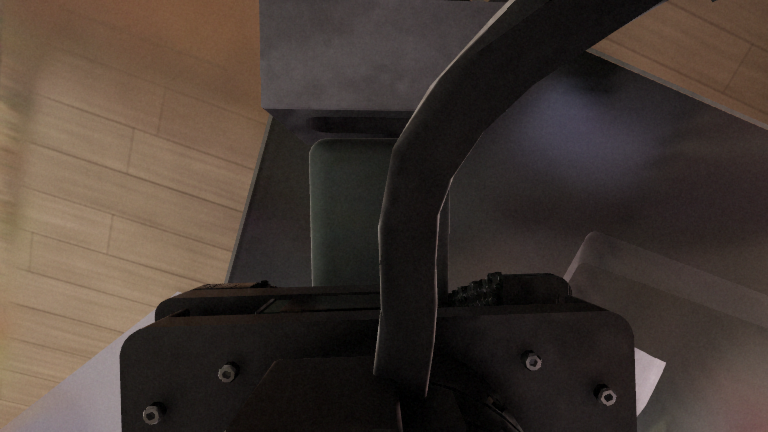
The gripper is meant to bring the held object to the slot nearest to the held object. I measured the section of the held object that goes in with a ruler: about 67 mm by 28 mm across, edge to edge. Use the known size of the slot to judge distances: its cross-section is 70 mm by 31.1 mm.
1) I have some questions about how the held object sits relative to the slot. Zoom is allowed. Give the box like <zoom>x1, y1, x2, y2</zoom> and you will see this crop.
<zoom>230, 40, 500, 310</zoom>
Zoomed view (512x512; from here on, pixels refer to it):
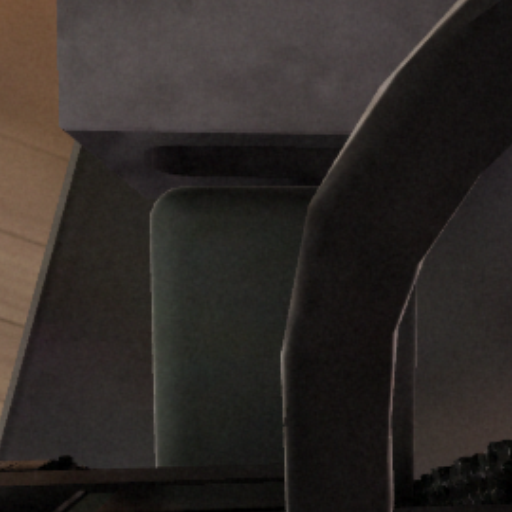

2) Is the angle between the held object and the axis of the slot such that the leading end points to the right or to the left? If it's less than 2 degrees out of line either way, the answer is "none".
none

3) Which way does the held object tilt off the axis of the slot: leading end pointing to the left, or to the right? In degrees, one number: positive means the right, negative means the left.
0

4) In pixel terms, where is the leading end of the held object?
(284, 190)

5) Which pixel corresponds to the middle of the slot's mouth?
(288, 163)

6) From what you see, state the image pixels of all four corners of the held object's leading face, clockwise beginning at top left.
(163, 182), (405, 183), (389, 196), (177, 196)

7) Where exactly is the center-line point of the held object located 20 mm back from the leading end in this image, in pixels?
(284, 267)

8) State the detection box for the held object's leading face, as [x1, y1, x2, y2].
[163, 182, 405, 196]

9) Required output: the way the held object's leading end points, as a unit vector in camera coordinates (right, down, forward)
[0.00, -1.00, -0.08]

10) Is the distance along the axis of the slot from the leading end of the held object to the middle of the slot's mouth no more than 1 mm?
no

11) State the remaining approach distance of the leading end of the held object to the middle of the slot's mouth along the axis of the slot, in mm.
6.1 mm

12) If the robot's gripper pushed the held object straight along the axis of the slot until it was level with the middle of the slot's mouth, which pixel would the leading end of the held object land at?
(284, 166)
